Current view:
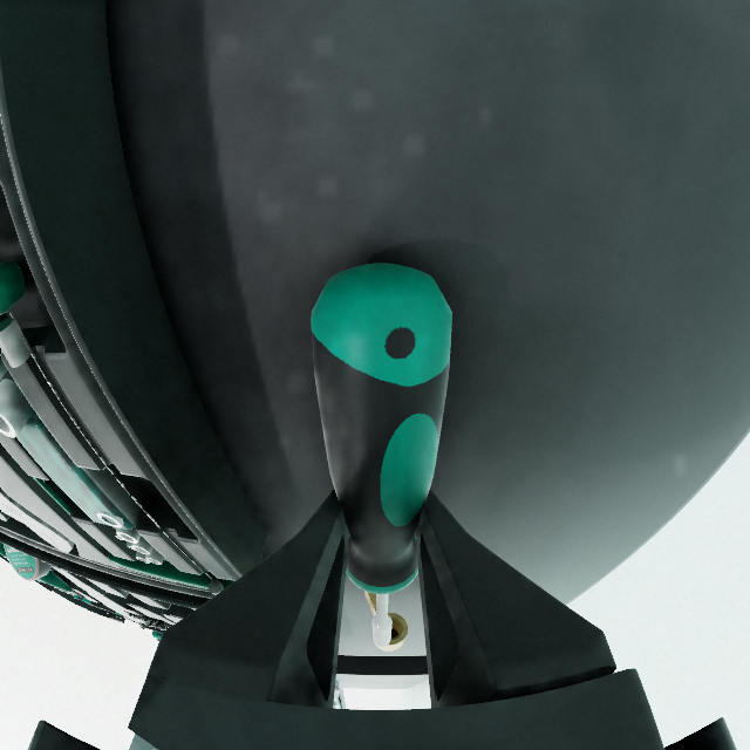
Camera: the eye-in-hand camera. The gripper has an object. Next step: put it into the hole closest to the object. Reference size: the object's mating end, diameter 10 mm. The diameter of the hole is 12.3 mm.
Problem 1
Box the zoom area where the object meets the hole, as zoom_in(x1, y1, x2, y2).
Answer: zoom_in(340, 570, 460, 690)
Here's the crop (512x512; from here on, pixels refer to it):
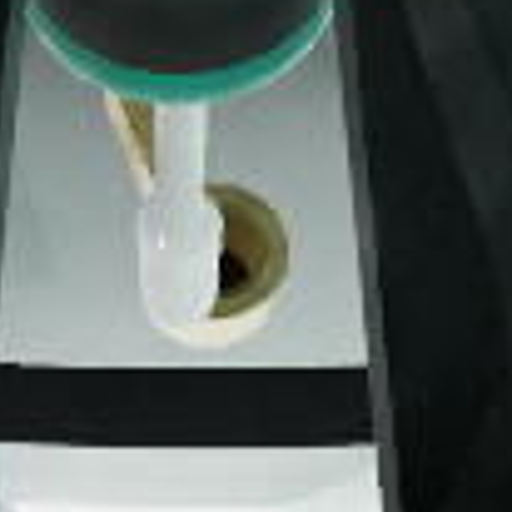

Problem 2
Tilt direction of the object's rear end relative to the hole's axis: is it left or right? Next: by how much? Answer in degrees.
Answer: 0 deg

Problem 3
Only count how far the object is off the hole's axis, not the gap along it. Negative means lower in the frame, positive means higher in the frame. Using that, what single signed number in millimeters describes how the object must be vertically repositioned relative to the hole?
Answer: +7.0 mm

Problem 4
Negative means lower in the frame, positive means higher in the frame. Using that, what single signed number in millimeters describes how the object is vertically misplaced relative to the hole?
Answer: -7.0 mm

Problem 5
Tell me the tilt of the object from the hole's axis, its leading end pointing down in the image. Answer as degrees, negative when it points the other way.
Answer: +7

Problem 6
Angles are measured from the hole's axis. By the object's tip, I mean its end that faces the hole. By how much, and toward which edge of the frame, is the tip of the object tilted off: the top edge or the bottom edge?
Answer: 7° toward the bottom edge

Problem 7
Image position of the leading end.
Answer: [178, 294]

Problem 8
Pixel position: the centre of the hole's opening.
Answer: [213, 250]

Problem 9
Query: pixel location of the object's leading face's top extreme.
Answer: [178, 261]

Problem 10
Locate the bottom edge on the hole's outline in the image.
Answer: [214, 292]

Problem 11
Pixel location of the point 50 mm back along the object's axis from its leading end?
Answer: [180, 175]

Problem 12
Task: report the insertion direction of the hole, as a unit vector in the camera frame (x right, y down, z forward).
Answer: [0.01, 0.75, 0.66]

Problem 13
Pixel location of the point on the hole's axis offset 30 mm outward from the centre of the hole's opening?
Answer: [219, 208]

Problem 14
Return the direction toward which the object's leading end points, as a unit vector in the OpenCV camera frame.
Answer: [0.01, 0.82, 0.57]

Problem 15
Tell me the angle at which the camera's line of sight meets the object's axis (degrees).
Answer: 16 deg

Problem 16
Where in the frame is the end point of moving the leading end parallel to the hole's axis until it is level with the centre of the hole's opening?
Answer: [178, 298]

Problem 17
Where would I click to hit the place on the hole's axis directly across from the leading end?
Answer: [214, 246]

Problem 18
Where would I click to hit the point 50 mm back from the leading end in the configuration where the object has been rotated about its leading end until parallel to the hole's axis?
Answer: [180, 226]
